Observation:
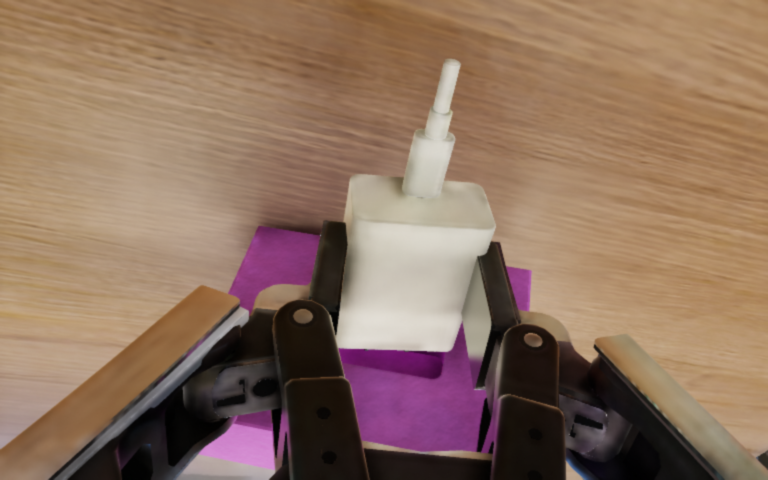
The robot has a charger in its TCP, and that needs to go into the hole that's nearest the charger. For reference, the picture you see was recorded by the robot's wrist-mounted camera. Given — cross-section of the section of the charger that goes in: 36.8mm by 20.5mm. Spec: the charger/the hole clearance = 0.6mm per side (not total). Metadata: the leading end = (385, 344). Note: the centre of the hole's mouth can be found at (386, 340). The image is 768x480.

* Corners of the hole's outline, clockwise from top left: (337, 303), (449, 323), (440, 381), (320, 358)
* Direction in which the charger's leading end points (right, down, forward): [-0.16, 0.76, 0.63]
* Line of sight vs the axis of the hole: 33°
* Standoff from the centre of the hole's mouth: 3.4 mm
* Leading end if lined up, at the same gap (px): (386, 334)
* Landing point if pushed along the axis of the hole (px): (385, 350)
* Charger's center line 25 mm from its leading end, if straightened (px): (387, 295)

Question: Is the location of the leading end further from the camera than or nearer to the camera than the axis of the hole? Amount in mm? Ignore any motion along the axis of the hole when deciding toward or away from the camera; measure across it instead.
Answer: 3.6 mm nearer

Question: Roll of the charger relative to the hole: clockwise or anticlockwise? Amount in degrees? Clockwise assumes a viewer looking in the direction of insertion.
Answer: 16° anticlockwise

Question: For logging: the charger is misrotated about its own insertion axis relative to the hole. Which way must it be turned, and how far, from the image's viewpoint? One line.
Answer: clockwise 16 degrees

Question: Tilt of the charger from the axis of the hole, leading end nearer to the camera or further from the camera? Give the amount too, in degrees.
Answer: 8° nearer

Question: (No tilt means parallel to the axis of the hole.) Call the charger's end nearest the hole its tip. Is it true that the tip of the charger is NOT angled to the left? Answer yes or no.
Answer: no

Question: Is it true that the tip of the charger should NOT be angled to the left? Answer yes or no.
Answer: yes

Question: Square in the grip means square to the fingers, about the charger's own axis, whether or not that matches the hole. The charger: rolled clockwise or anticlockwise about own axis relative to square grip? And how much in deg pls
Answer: 7° anticlockwise
